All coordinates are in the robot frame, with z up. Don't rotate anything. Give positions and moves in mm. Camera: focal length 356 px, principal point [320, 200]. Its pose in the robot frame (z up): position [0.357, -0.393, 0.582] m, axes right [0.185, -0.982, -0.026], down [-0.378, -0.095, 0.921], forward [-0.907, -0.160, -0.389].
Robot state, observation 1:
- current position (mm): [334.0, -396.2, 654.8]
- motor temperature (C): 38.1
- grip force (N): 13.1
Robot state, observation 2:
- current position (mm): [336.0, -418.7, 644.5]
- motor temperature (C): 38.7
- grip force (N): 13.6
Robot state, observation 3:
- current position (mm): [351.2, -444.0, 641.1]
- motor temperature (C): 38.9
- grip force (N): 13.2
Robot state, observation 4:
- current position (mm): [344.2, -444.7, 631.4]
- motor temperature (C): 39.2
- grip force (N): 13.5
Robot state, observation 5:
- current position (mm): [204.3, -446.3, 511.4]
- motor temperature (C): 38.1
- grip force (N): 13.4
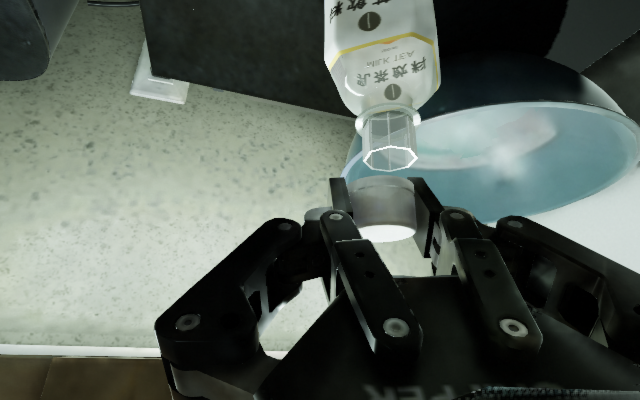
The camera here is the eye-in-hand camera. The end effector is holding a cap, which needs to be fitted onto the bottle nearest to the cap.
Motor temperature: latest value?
38.1 C
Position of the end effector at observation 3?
[351.2, -444.0, 641.1]
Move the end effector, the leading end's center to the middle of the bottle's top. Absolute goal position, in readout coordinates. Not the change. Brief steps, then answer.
Now at [204.3, -446.3, 511.4]
Move by [-4.6, -8.4, -18.5]
x: 204.3 - 4.6 = 199.7
y: -446.3 - 8.4 = -454.7
z: 511.4 - 18.5 = 492.9
Answer: [199.7, -454.7, 492.9]
